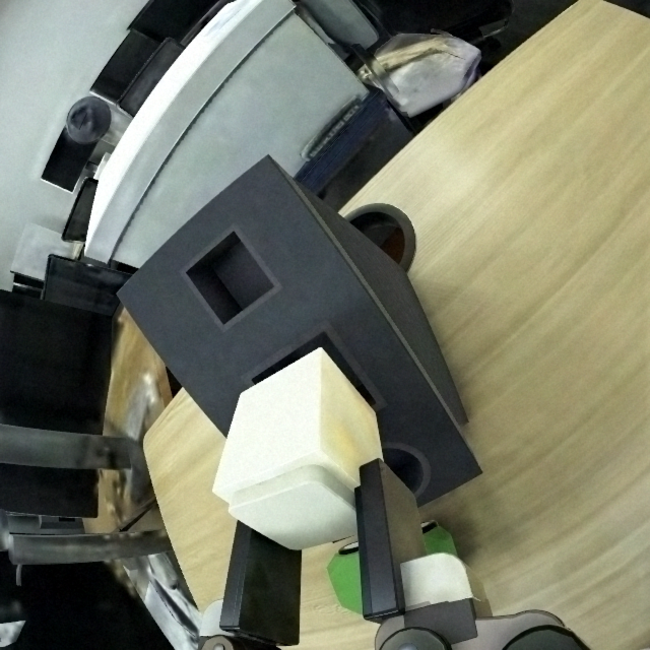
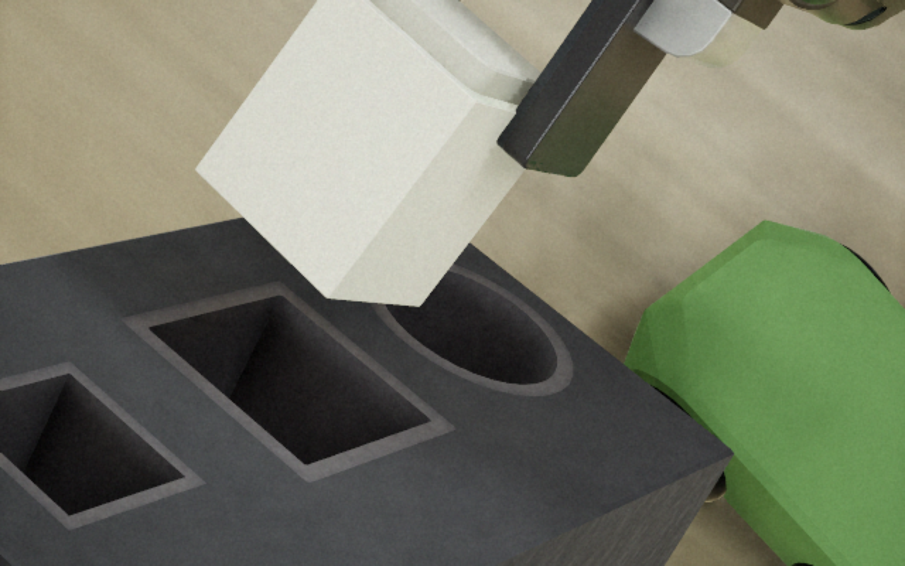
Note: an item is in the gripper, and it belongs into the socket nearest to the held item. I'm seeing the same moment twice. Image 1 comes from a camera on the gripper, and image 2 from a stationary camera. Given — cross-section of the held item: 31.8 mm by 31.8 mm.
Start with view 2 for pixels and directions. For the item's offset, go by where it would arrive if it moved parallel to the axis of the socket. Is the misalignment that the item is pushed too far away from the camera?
No
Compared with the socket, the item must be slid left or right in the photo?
Right
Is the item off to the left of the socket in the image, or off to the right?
It's off to the left.
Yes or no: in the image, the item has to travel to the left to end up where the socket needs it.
No
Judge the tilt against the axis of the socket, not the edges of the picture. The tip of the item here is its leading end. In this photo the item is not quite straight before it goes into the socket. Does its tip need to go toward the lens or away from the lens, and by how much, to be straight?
Away from the lens, 10°
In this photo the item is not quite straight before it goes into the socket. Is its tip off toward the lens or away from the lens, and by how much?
Toward the lens, 10°
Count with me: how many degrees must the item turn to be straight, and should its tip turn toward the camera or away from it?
10 degrees, away from the camera.
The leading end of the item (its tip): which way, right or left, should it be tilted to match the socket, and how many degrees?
Right, 10°
